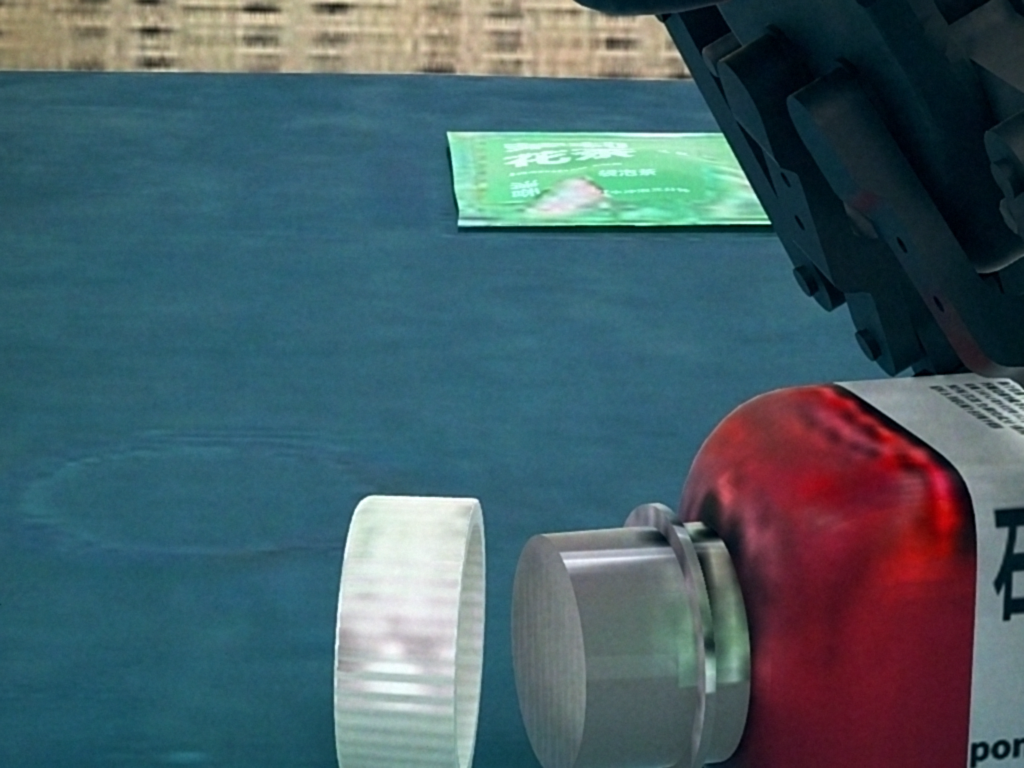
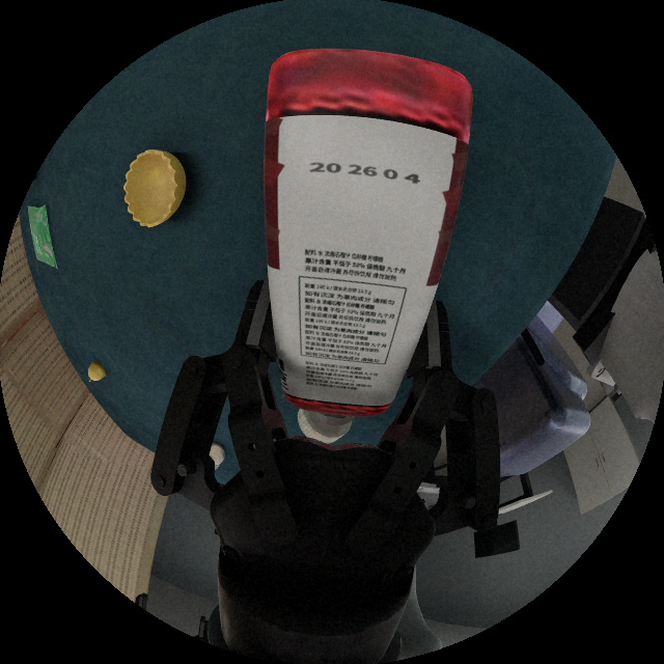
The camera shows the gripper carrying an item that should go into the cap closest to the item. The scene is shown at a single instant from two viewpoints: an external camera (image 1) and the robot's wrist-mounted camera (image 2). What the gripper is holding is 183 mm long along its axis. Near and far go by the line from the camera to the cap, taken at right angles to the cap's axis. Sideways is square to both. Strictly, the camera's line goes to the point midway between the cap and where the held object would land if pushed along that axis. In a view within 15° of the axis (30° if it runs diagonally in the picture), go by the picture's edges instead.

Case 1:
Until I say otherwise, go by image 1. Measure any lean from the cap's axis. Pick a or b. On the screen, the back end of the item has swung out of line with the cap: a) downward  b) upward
b

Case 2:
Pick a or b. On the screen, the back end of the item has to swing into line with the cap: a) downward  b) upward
a

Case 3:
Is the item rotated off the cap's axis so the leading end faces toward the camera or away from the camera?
toward

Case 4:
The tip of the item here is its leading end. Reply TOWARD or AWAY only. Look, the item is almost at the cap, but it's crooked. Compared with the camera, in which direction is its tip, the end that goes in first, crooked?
TOWARD

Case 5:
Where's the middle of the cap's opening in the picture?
x=470, y=647

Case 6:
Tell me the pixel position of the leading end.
x=547, y=655

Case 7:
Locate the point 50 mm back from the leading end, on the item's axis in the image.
x=889, y=625

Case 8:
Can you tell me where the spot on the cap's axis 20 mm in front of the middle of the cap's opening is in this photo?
x=617, y=654

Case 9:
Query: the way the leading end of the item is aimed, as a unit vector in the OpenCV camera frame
[-0.95, 0.06, -0.29]

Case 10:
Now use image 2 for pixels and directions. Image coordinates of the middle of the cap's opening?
x=329, y=413

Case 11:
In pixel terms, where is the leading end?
x=335, y=405

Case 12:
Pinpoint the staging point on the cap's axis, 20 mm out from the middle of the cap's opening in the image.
x=341, y=400

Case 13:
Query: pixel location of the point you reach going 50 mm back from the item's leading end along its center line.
x=341, y=357

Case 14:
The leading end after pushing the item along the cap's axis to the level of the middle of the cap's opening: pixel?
x=329, y=412

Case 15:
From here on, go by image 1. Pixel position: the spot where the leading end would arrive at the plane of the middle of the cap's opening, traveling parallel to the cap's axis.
x=470, y=651

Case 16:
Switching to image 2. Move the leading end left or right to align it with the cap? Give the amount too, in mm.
right, 0.5 mm
